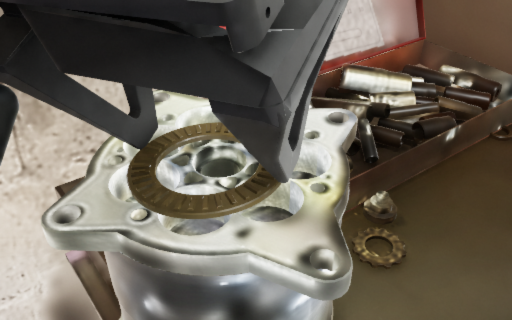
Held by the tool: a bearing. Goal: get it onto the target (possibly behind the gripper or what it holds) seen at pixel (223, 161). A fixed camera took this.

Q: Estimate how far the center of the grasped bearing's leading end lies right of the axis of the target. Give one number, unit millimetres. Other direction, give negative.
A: -7.1
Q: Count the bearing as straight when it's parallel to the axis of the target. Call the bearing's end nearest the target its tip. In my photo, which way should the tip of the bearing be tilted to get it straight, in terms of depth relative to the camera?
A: Away from the camera
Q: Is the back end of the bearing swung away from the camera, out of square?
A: Yes
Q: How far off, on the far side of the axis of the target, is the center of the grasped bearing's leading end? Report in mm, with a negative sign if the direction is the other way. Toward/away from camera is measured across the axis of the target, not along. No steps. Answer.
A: -19.5
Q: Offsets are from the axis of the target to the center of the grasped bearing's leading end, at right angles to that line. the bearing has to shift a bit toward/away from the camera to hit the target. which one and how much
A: away, 19.5 mm
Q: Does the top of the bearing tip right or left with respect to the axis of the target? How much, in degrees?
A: 3° left
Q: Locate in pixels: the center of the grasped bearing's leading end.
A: (207, 166)
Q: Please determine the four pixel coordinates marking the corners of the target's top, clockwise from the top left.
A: (149, 87), (367, 111), (348, 284), (27, 229)
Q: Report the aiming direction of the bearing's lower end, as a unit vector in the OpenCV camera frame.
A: [0.06, 0.83, 0.56]
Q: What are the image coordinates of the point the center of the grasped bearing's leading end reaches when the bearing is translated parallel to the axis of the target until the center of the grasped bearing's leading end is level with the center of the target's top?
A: (209, 188)
